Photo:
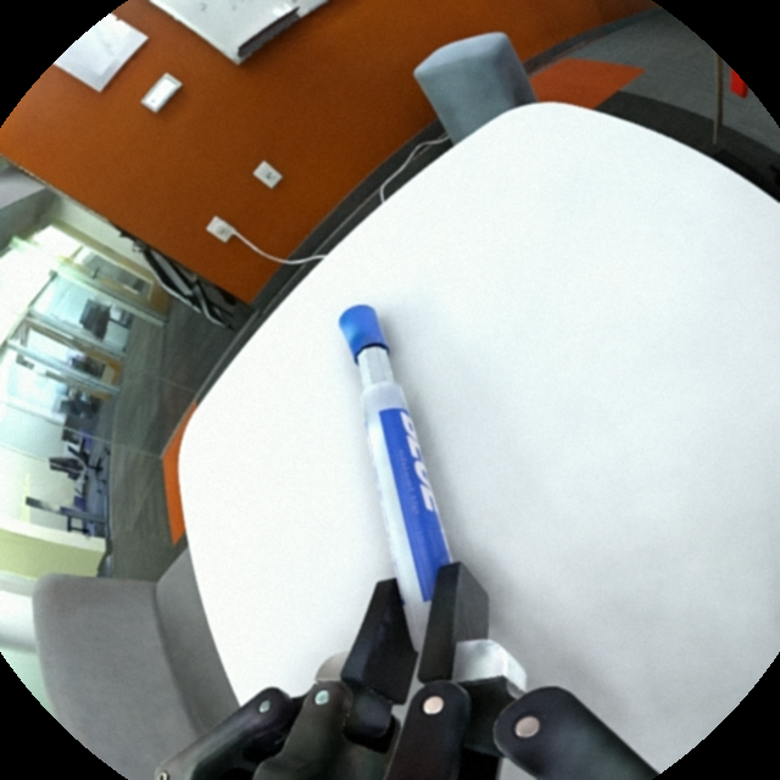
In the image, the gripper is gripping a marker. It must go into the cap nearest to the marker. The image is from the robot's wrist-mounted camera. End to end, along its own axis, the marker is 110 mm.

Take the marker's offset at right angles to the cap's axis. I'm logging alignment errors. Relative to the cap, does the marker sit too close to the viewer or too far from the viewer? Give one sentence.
It sits too close to the viewer.

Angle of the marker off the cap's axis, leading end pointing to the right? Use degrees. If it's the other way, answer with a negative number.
+6

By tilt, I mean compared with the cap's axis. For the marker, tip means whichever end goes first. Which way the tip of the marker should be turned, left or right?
It should be turned to the left.

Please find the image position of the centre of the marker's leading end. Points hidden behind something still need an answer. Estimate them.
[372, 357]

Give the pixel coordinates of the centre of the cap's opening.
[371, 355]

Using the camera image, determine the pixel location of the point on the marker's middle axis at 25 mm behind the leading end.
[384, 407]

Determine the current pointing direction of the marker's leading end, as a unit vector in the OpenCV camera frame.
[-0.21, -0.81, 0.54]

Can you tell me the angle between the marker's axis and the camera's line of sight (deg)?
51

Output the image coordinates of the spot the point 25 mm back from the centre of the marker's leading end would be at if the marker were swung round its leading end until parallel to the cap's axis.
[391, 405]

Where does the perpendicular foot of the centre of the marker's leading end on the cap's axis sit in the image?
[373, 359]

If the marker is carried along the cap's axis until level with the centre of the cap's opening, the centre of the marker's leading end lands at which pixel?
[371, 353]
